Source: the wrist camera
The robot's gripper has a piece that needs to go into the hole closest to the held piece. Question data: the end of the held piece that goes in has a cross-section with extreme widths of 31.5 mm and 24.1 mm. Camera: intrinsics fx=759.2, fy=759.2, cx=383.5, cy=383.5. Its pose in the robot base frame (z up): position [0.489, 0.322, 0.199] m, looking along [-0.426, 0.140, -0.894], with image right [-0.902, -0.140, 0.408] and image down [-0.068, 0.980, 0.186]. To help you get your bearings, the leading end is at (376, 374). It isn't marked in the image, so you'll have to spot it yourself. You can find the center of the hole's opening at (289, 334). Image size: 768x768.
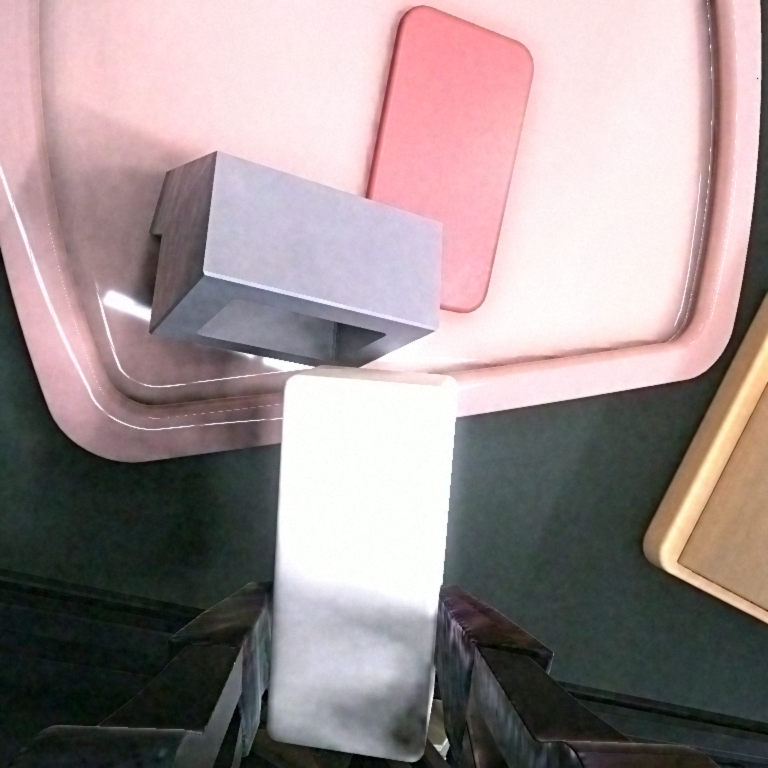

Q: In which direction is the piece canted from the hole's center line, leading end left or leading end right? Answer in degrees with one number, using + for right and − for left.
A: -1
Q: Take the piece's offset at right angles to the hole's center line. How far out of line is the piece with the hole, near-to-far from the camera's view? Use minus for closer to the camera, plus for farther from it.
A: -4 mm
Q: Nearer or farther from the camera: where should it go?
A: farther
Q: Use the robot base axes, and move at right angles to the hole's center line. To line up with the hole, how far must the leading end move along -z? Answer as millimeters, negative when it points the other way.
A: +10
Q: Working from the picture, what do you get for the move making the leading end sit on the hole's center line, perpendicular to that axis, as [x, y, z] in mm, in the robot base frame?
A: [15.2, 2.6, -9.6]
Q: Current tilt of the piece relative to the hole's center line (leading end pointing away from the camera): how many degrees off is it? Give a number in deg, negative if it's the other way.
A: -22
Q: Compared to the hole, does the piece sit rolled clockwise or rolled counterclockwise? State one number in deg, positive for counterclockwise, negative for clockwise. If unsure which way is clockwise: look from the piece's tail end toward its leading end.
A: +37
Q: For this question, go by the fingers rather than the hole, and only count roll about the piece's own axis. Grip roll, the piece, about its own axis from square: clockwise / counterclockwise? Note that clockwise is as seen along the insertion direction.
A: counterclockwise
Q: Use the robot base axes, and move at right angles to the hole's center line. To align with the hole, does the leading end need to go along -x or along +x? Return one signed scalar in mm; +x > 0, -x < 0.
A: +15
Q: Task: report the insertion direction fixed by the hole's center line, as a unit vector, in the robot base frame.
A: [-0.09, -0.92, -0.39]
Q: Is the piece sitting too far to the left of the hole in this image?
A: No
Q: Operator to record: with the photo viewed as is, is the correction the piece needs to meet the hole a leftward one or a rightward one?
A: Leftward
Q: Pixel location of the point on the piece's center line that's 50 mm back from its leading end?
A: (360, 617)
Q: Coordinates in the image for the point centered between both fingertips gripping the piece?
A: (355, 608)
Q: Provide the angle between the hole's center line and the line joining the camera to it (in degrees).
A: 72°
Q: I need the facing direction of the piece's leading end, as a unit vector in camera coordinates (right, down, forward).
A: [0.07, -0.99, -0.12]
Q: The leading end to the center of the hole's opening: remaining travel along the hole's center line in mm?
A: 8 mm
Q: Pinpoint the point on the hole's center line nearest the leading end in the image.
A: (286, 373)
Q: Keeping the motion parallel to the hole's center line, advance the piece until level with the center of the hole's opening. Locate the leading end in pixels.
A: (378, 334)
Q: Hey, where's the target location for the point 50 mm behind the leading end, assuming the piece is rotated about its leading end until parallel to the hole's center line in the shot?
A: (362, 642)
